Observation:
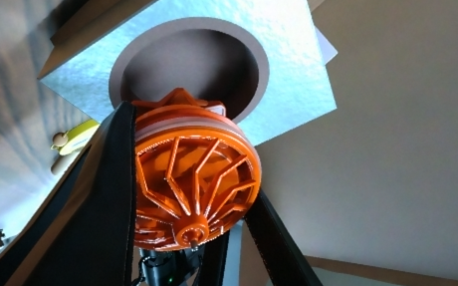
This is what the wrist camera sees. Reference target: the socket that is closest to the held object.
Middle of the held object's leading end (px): (173, 145)
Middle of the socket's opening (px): (191, 91)
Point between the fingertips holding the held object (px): (185, 150)
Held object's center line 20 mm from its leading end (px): (181, 187)
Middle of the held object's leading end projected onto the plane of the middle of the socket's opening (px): (170, 118)
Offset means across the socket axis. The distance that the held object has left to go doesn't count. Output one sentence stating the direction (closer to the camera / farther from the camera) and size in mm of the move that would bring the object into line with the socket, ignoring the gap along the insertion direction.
Move it 14 mm closer to the camera.
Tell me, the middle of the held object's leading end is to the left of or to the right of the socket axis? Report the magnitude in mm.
Left, 11 mm
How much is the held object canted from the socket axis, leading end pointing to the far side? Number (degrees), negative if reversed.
14
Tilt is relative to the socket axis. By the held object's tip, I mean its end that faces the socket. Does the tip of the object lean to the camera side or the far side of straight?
It leans to the far side, by 14°.
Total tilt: 14°
